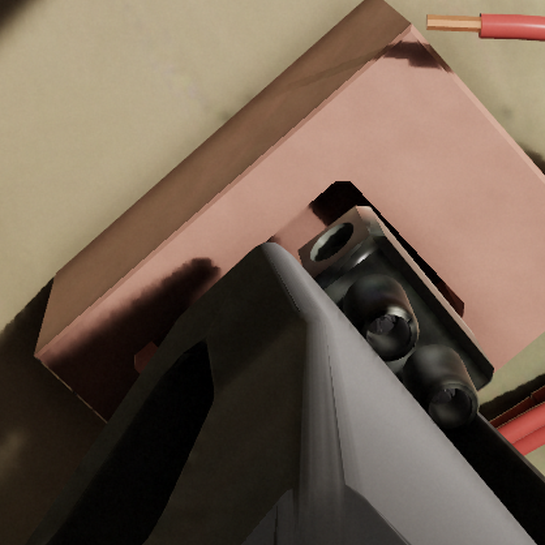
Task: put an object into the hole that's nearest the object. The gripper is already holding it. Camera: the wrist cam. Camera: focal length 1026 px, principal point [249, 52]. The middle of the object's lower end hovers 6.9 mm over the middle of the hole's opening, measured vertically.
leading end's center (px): [305, 352]
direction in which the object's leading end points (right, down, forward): [-0.08, -0.22, 0.97]
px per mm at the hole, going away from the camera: 7.8
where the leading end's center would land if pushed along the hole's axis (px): [298, 322]

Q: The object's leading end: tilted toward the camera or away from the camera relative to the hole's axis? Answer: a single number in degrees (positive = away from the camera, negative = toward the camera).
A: -0.3

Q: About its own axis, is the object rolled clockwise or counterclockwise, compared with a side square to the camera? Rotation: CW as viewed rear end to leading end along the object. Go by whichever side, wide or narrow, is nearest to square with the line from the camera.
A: counterclockwise

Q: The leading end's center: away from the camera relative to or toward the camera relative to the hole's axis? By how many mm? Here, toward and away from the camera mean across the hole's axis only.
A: toward, 1.8 mm

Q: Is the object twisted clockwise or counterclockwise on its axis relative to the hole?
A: clockwise

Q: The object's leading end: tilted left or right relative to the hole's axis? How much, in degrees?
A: left, 0.8°
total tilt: 0.8°
